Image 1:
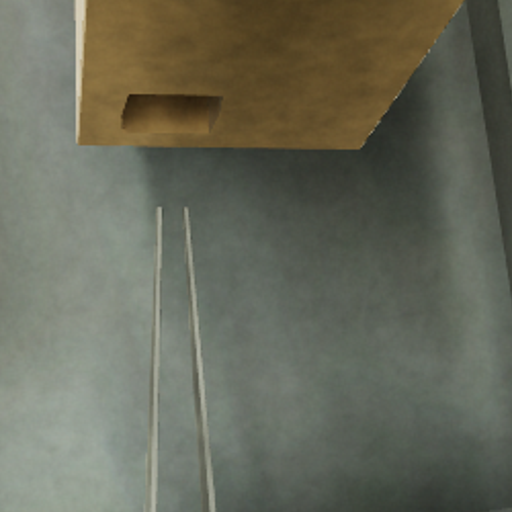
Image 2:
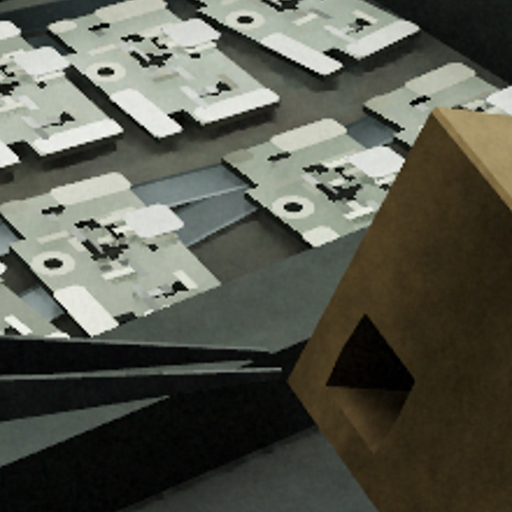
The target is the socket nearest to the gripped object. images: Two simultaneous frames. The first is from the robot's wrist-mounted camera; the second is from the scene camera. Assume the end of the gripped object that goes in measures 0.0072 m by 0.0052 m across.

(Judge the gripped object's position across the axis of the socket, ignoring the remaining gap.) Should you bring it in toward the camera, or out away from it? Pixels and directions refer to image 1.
Out away from it

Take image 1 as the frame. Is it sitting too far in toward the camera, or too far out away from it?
Too far in toward the camera

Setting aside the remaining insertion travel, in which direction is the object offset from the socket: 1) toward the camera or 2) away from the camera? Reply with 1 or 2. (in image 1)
1

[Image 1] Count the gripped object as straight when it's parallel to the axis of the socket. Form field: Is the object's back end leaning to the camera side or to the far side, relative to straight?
The back end leans 7° to the far side.

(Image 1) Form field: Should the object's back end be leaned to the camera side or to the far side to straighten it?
The back end should be leaned 7° to the camera side.

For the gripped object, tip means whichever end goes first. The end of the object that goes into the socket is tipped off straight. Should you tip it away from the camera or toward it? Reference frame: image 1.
away
